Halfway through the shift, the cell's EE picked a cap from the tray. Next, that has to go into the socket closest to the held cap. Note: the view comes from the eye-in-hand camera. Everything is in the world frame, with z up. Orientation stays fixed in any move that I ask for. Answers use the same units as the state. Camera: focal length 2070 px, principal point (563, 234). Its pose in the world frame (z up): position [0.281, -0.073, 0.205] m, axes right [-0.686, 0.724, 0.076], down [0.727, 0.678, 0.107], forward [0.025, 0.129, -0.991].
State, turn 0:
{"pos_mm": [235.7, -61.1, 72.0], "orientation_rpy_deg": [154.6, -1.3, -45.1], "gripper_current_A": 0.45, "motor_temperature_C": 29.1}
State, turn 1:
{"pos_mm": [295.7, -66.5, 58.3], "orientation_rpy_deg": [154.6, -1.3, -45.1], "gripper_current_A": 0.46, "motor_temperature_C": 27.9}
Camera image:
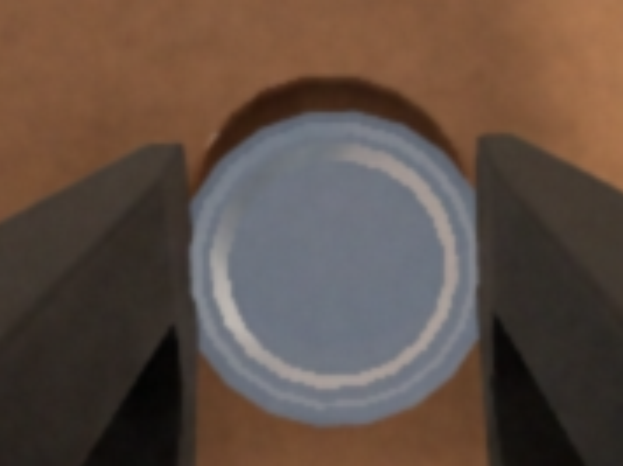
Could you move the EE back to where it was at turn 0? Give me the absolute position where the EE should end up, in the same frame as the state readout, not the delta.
[235.7, -61.1, 72.0]

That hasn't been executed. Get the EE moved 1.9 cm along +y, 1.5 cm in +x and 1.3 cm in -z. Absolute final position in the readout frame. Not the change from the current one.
[310.7, -47.5, 45.3]

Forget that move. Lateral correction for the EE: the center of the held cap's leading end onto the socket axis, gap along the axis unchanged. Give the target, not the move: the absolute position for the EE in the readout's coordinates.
[296.3, -68.1, 58.3]
